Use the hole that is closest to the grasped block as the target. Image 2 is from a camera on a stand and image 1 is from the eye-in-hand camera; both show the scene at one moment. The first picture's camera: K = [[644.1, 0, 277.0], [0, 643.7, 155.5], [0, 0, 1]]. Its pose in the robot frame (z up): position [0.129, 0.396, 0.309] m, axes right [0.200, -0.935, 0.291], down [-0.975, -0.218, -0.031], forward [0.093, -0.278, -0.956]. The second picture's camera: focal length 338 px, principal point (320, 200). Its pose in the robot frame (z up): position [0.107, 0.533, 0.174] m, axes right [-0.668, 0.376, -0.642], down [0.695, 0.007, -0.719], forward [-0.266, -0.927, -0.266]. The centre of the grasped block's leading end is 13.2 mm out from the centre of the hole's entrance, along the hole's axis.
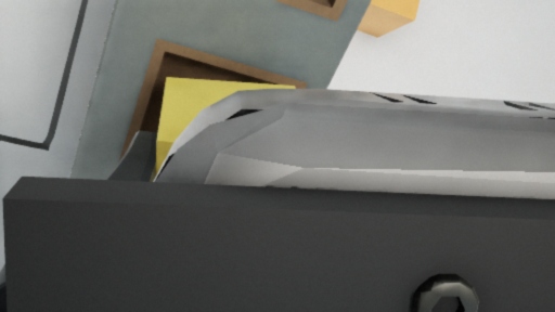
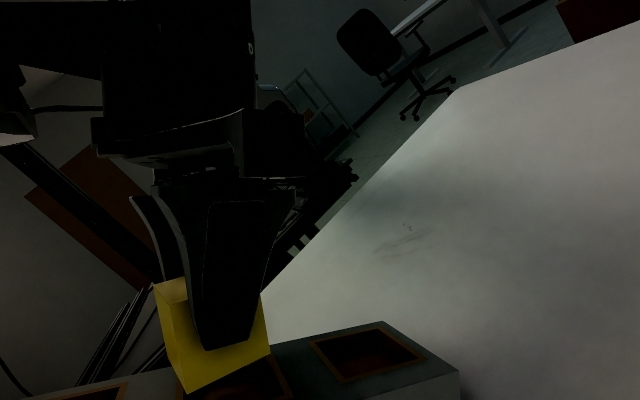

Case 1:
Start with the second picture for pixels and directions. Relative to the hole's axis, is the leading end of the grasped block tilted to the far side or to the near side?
Far side
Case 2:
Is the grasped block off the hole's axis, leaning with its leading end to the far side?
Yes
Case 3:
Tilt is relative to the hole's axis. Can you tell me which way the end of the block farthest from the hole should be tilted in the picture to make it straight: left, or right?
Right
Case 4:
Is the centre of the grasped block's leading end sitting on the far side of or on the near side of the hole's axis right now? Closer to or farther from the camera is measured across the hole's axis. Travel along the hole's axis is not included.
Far side
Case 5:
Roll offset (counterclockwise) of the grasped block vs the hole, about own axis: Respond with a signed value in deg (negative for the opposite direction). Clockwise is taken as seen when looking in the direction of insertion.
14
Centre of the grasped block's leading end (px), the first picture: (226, 137)
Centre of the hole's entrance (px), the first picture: (210, 124)
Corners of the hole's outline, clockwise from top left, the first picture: (164, 51), (294, 89), (248, 186), (130, 158)
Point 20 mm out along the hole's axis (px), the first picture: (210, 160)
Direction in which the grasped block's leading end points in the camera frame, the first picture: [-0.09, -0.51, 0.86]
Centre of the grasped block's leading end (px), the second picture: (217, 355)
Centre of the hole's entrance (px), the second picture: (230, 382)
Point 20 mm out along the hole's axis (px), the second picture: (228, 343)
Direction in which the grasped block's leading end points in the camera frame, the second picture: [0.14, 0.98, 0.11]
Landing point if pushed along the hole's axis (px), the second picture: (219, 381)
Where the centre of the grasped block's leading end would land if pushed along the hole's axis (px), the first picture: (225, 115)
